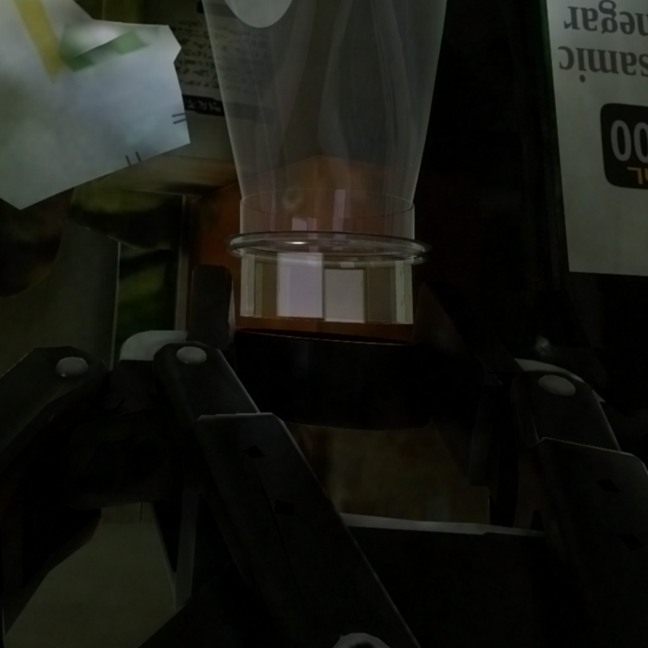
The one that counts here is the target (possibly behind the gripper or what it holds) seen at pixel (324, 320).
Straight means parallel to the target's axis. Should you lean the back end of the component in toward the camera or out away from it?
toward
